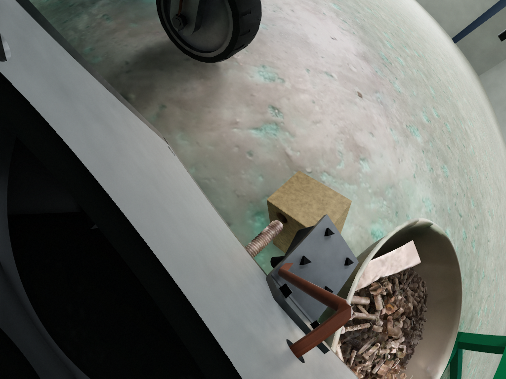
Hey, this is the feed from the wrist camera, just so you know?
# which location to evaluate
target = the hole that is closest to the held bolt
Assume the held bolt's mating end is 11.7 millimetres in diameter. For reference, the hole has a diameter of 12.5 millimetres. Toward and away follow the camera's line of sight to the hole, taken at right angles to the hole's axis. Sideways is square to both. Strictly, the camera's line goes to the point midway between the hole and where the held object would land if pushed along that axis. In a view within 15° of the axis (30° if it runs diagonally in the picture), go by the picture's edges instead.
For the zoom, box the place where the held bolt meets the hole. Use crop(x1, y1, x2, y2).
crop(210, 190, 310, 290)
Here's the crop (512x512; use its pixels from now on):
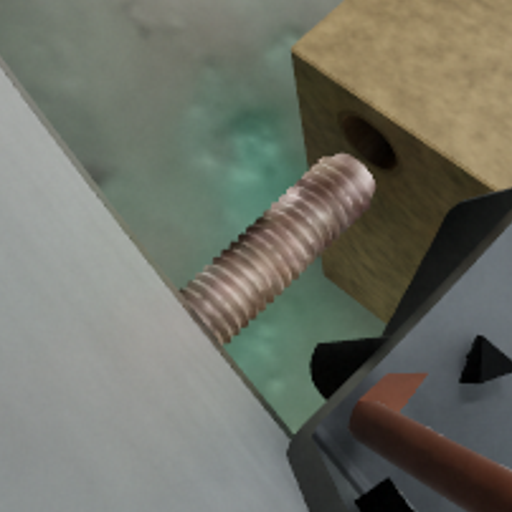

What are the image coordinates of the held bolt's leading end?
(355, 173)

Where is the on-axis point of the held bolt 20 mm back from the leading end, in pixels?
(274, 251)

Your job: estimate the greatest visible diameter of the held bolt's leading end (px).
58

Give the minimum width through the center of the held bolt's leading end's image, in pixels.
25

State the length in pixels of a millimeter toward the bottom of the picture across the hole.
5.8

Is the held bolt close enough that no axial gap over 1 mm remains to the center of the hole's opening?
No

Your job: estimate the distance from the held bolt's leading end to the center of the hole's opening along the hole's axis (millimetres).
6.8

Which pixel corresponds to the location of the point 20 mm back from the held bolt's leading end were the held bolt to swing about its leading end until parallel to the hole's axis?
(272, 252)

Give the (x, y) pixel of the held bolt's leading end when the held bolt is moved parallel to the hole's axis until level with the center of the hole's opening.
(381, 147)

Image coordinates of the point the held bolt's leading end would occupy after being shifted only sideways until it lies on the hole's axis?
(343, 168)

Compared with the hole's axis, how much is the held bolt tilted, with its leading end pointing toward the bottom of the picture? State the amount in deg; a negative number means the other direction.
0.0

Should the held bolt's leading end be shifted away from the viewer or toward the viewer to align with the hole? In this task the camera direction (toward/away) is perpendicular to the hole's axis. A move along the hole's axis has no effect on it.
Away

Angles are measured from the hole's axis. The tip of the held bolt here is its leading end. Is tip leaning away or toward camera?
away

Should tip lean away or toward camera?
toward
